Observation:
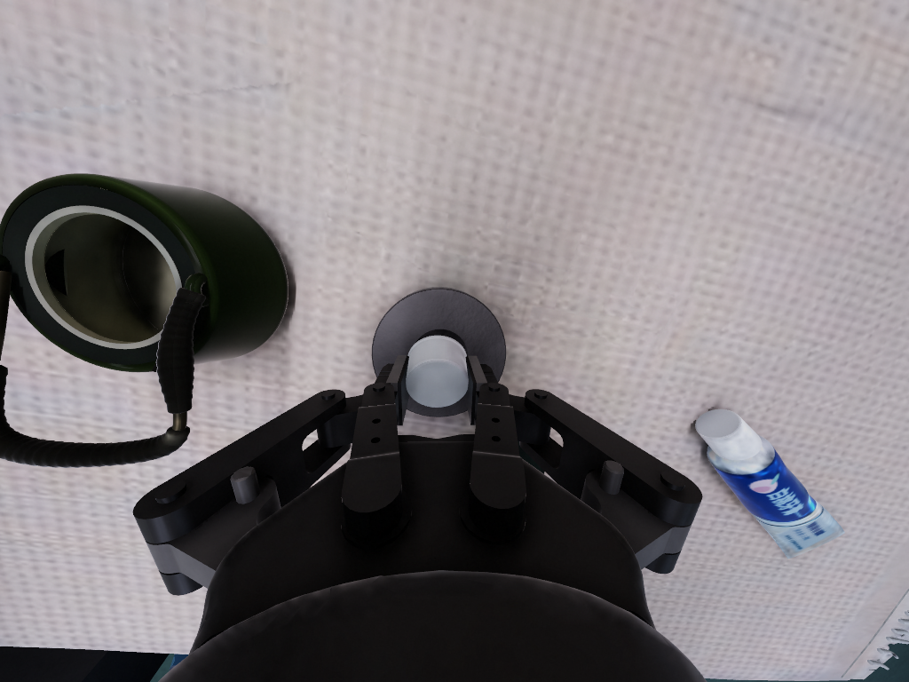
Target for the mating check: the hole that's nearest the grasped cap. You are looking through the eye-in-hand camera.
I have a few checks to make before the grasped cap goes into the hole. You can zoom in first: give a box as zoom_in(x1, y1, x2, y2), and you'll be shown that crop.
zoom_in(370, 310, 500, 440)
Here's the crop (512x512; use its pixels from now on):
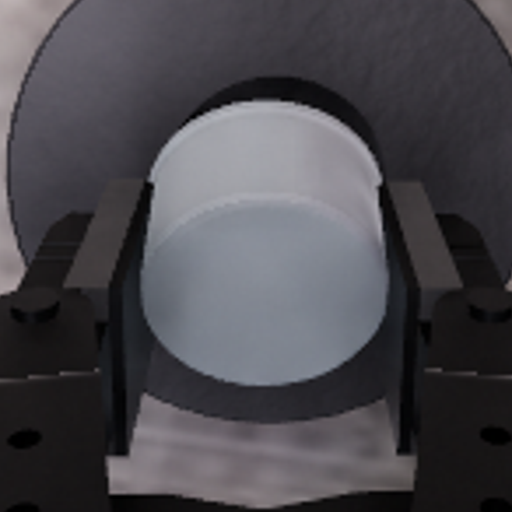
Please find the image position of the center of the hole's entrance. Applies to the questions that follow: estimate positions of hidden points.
[276, 184]
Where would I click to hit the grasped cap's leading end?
[266, 200]
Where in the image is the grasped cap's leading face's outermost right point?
[383, 196]
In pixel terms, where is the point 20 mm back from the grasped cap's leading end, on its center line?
[265, 291]
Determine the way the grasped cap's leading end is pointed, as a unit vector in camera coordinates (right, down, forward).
[-0.05, -0.53, 0.85]
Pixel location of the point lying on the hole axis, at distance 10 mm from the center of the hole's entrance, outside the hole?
[277, 203]
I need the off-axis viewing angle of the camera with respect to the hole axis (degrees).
17°
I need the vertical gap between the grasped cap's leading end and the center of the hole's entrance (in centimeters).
1.46 cm
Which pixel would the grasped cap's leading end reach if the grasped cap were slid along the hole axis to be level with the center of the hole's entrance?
[265, 172]
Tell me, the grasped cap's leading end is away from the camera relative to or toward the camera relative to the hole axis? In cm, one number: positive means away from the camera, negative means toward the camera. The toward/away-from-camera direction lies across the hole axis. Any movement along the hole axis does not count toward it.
-0.21
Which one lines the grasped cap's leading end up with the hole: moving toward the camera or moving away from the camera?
away
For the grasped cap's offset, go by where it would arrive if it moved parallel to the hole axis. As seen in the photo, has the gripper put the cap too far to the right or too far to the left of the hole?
It has put it too far to the left.
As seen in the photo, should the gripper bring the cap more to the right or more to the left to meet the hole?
It should bring it more to the right.
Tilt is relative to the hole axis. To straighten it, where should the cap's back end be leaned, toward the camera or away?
It should be leaned toward the camera.
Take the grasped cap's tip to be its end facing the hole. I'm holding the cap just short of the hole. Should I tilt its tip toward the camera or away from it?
Away from the camera.
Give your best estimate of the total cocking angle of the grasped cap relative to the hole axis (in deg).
18°
